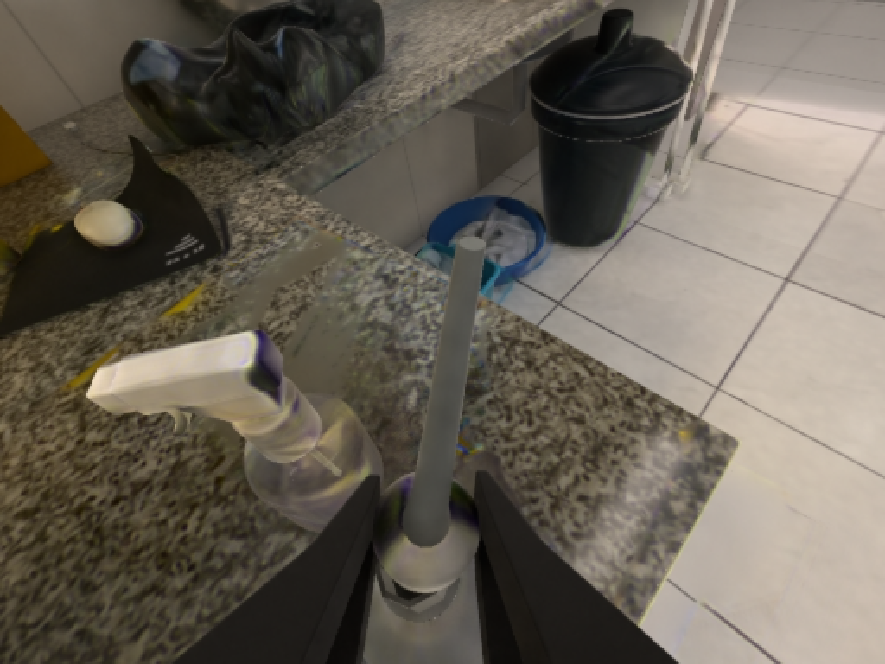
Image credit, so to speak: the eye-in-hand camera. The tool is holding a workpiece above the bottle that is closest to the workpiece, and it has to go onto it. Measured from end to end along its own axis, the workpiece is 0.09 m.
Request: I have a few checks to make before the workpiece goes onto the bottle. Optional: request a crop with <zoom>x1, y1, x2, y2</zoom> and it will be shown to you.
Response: <zoom>270, 364, 570, 664</zoom>
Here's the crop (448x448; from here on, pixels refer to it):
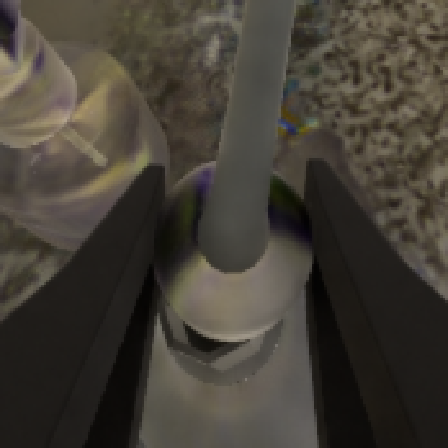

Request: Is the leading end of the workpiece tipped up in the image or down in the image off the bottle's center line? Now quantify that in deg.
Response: up, 4°

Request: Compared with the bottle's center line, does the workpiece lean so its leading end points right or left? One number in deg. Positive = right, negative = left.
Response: -9

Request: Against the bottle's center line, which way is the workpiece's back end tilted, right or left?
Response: right

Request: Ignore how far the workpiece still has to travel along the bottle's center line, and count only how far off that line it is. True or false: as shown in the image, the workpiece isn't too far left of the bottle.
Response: True

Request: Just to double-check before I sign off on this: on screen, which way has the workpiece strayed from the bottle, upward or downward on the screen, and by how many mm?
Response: Upward, 5.2 mm

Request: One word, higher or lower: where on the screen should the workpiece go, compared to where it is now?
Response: lower
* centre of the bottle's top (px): (208, 296)
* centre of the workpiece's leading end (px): (232, 258)
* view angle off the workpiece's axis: 8°
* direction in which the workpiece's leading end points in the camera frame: [-0.04, 0.56, 0.83]

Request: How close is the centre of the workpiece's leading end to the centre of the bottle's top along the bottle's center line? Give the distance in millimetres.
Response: Unclear when looking along the axis: probably 0 to 7 mm. A side view would help.
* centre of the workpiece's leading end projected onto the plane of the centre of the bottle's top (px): (236, 264)
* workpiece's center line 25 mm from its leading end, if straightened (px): (206, 219)
